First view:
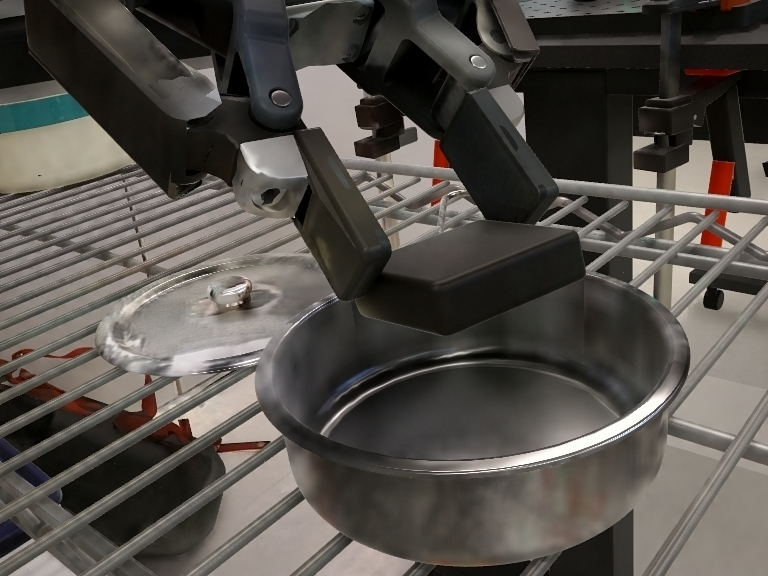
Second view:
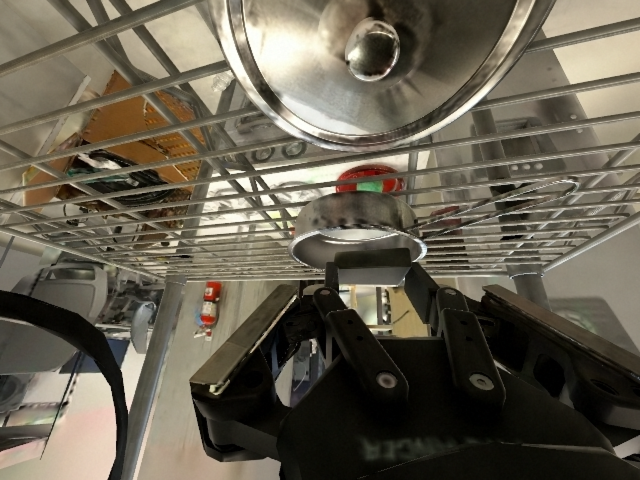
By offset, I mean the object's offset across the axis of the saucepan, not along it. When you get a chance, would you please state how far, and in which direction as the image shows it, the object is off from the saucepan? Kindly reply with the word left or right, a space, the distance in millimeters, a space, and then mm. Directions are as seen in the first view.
right 3.1 mm
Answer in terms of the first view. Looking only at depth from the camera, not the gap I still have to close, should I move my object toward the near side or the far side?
Toward the near side.
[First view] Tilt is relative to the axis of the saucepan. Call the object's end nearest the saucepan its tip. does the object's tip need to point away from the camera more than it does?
yes
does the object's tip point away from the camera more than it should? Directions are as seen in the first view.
no
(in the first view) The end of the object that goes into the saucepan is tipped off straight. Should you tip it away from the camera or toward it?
away
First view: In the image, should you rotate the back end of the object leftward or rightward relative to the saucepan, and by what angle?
Rightward, 2°
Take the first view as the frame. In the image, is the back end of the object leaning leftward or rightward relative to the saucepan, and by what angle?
Leftward, 2°
